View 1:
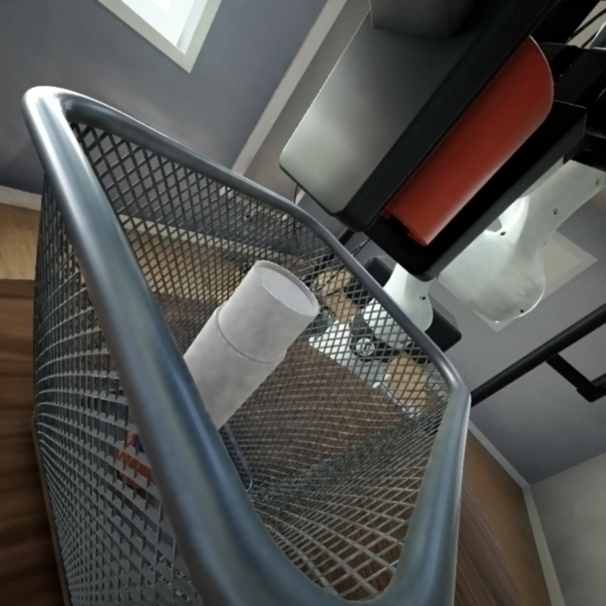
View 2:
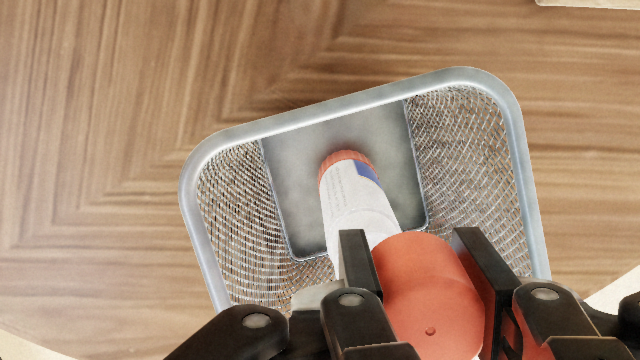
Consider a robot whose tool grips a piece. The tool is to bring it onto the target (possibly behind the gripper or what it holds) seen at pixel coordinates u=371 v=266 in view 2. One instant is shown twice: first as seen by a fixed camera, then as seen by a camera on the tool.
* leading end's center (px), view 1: x=374, y=204
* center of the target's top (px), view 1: x=288, y=286
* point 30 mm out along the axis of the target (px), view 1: x=360, y=197
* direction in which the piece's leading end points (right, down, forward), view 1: [-0.60, 0.72, 0.35]
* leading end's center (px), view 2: x=410, y=278
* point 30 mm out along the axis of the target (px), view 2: x=385, y=313
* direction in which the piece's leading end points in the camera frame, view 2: [-0.04, -0.31, 0.95]
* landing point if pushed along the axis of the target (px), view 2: x=392, y=235
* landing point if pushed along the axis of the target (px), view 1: x=287, y=308
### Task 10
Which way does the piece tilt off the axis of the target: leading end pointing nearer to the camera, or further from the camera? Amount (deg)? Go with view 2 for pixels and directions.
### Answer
1° nearer
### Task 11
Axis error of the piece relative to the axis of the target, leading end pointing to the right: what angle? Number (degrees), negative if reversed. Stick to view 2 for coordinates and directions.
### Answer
1
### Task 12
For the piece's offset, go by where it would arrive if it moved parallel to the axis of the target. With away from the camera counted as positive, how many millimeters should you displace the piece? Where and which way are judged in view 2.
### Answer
7.7 mm
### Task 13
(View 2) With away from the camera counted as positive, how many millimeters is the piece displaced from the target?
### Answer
-7.7 mm
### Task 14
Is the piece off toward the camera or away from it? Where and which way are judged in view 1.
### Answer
toward
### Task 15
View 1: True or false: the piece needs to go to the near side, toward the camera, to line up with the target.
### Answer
False
